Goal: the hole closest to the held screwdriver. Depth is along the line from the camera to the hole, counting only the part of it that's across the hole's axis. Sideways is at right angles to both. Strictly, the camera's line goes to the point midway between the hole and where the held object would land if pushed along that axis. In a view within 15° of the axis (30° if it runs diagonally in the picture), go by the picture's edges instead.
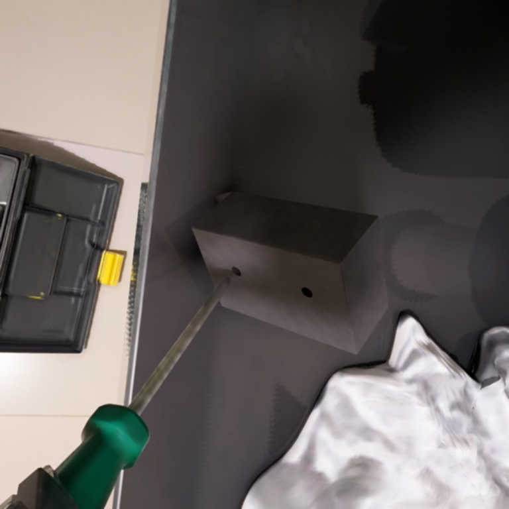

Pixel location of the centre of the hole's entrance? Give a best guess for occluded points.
x=236, y=271

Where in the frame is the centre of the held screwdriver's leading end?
x=227, y=279

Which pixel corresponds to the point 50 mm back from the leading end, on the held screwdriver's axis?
x=186, y=337

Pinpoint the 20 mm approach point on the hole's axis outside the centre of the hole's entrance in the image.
x=210, y=297

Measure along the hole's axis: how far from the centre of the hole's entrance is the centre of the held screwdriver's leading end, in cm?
0.68 cm

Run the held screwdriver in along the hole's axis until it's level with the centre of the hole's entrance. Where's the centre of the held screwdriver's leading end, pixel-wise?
x=236, y=271

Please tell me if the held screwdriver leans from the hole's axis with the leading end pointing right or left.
Left

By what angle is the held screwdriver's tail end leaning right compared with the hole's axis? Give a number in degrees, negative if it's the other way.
5

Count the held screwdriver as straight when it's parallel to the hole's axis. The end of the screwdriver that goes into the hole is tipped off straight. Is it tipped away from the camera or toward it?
away
